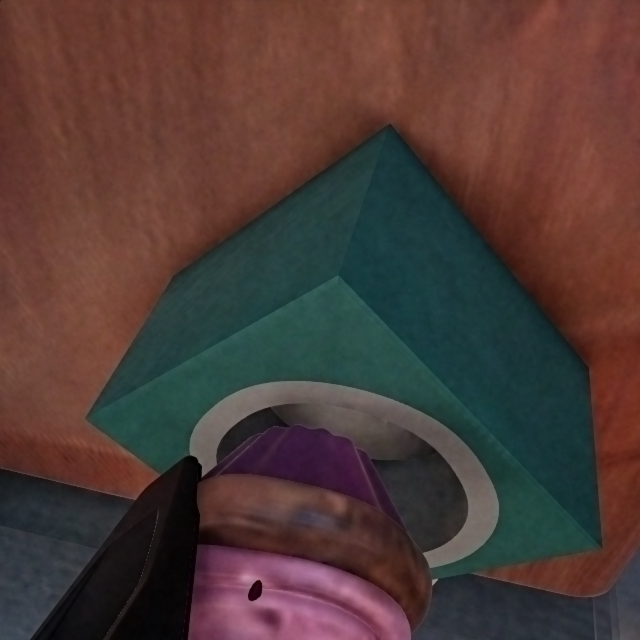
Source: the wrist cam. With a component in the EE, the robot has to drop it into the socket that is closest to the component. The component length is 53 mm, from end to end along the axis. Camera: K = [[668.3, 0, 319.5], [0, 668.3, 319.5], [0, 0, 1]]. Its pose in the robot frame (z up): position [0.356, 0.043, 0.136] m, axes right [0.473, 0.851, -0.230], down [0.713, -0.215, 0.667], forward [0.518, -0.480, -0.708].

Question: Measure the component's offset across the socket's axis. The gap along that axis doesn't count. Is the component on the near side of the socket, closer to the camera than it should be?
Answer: Yes
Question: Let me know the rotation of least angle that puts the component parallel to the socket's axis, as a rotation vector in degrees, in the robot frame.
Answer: [3, -3, 0]
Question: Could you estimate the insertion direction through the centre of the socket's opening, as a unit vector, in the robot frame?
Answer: [0.00, 0.00, -1.00]
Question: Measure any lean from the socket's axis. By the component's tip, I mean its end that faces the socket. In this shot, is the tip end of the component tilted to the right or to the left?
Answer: It's tilted to the left.
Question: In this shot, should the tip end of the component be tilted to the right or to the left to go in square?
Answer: It should be tilted to the right.
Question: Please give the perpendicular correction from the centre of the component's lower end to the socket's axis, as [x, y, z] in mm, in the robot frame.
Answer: [15.1, -1.8, 0.0]
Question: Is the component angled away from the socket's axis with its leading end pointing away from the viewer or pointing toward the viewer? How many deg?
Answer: 0°
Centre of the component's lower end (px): (309, 461)
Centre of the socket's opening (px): (339, 489)
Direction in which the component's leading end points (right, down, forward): [0.16, -0.69, 0.71]
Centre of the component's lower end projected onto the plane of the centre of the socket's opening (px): (313, 447)
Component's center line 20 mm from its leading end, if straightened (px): (283, 549)
